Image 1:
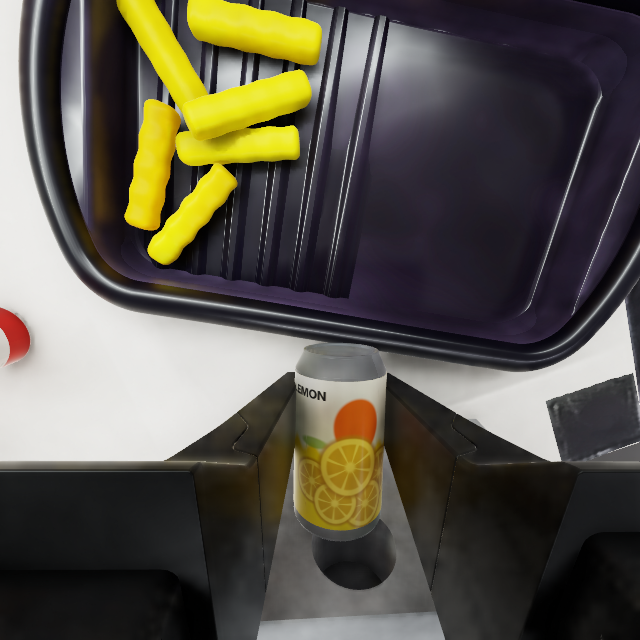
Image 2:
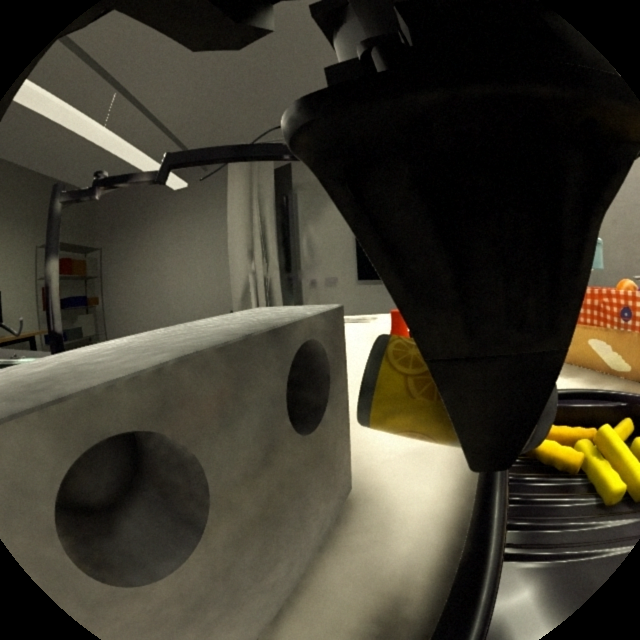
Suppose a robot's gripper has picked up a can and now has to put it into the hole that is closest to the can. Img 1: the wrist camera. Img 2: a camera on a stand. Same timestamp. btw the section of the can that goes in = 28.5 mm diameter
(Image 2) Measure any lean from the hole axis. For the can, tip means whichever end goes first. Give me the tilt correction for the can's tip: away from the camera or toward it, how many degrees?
Away from the camera, 3°
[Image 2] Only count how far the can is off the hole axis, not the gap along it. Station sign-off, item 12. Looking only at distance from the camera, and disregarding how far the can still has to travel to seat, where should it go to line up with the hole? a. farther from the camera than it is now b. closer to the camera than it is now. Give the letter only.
b
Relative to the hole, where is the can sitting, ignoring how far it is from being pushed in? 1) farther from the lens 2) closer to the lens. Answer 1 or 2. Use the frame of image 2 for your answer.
1
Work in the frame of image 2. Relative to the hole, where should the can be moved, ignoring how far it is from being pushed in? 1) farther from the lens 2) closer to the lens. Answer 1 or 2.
2
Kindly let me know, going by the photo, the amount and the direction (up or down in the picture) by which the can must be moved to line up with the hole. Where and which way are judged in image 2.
Down, 3.9 mm
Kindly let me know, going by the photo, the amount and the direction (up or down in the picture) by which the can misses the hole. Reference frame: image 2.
Up, 3.9 mm
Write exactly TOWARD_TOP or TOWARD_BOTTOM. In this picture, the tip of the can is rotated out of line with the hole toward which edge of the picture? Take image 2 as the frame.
TOWARD_TOP
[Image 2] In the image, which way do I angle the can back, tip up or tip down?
Tip down
